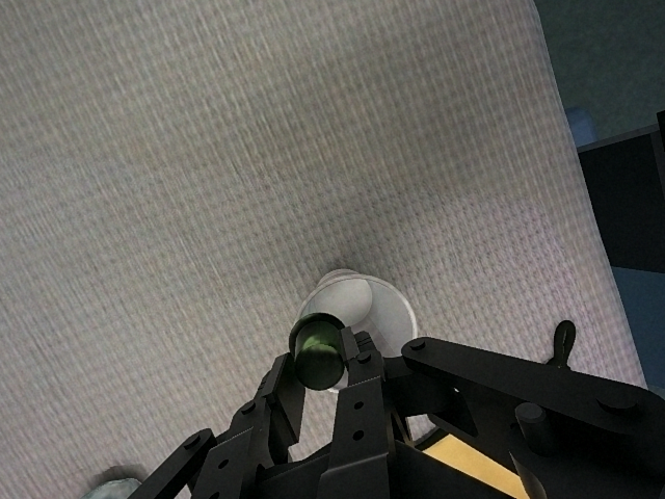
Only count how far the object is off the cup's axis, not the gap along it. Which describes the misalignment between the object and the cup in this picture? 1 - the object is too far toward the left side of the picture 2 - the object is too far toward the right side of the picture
1
